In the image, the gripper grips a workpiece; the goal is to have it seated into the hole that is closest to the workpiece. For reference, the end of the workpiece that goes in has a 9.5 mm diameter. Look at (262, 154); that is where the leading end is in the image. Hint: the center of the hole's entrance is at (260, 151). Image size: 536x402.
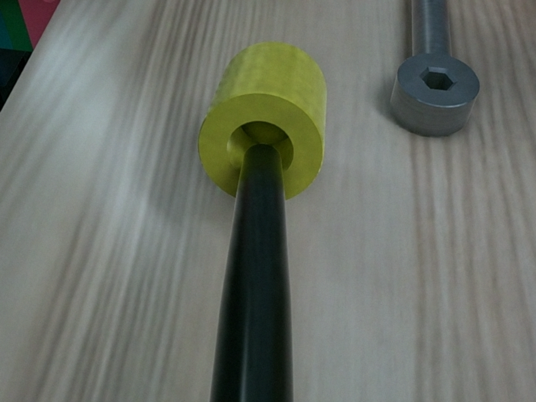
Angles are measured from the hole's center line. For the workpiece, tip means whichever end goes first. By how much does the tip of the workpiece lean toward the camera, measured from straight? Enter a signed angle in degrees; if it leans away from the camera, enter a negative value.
3°
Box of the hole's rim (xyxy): [226, 121, 293, 180]
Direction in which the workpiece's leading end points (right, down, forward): [0.02, -0.59, 0.81]
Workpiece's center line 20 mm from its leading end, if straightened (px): (251, 206)
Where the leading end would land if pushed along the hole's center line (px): (262, 154)
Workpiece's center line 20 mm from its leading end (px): (259, 212)

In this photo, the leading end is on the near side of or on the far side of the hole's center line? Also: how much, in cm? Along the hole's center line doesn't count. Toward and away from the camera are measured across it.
0.05 cm to the far side

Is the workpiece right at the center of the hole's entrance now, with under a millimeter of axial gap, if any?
Yes
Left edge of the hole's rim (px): (227, 144)

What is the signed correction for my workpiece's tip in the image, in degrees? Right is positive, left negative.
5°

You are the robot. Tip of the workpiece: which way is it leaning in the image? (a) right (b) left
b
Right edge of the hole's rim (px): (293, 158)
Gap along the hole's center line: 0.04 cm
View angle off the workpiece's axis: 32°
